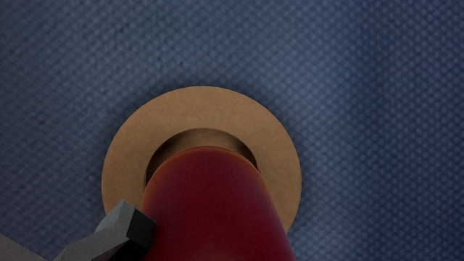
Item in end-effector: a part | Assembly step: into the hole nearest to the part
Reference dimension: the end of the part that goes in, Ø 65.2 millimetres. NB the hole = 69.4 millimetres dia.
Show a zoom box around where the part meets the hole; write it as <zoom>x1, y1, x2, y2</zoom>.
<zoom>100, 41, 320, 261</zoom>
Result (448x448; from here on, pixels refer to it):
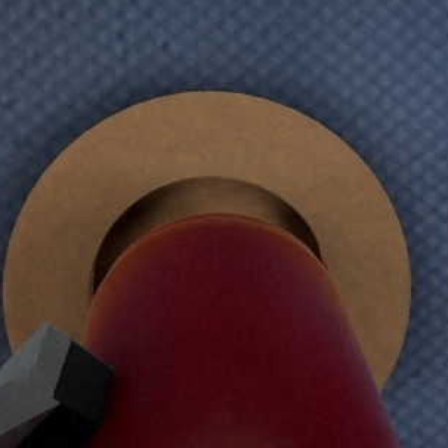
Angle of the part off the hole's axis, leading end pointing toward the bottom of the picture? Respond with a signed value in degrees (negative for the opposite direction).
-15
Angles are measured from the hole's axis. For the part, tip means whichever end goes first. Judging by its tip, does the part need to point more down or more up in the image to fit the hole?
down
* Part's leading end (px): [216, 316]
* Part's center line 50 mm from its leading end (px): [224, 440]
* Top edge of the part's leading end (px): [216, 209]
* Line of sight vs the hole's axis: 15 deg
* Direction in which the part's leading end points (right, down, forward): [-0.09, -0.37, 0.93]
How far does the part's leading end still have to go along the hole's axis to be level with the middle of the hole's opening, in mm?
Unclear from nearly end-on: about 0 to 24 mm. A look from the side would help.
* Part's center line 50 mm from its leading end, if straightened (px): [222, 384]
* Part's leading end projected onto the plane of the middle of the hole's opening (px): [214, 296]
